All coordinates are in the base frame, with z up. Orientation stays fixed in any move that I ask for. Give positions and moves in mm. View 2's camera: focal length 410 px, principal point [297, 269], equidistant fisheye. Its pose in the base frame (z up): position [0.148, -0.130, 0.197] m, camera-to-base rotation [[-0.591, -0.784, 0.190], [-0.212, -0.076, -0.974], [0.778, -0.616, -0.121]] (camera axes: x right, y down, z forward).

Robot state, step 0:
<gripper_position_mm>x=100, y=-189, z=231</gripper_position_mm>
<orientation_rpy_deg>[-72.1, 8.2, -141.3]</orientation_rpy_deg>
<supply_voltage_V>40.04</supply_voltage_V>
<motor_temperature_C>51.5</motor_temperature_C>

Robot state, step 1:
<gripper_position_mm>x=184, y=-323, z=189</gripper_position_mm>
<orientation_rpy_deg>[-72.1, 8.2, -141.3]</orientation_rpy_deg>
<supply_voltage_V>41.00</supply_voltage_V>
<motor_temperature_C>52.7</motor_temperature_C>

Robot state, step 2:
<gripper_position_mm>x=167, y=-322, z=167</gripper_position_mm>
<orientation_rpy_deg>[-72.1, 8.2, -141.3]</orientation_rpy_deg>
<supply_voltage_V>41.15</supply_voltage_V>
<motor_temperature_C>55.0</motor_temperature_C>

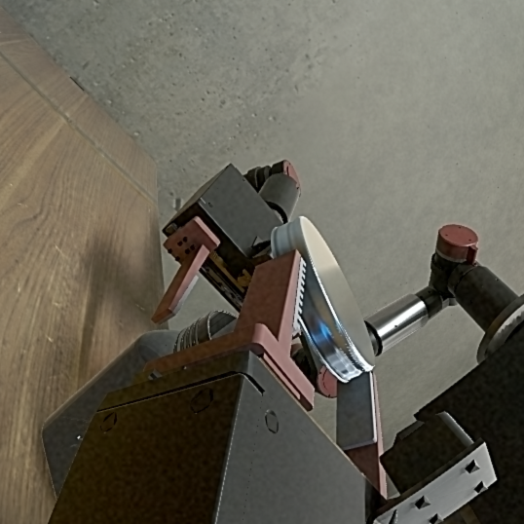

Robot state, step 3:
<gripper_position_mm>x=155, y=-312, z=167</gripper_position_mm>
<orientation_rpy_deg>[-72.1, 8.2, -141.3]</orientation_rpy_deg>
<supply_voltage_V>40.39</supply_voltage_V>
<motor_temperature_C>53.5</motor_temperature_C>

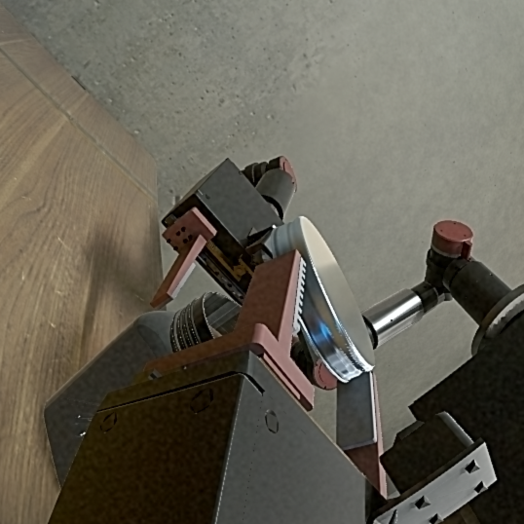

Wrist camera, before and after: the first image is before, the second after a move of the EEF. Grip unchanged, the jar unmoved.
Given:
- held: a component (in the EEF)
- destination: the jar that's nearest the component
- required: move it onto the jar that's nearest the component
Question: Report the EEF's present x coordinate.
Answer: 155 mm
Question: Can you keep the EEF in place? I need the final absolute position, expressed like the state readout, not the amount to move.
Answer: x=155, y=-312, z=167
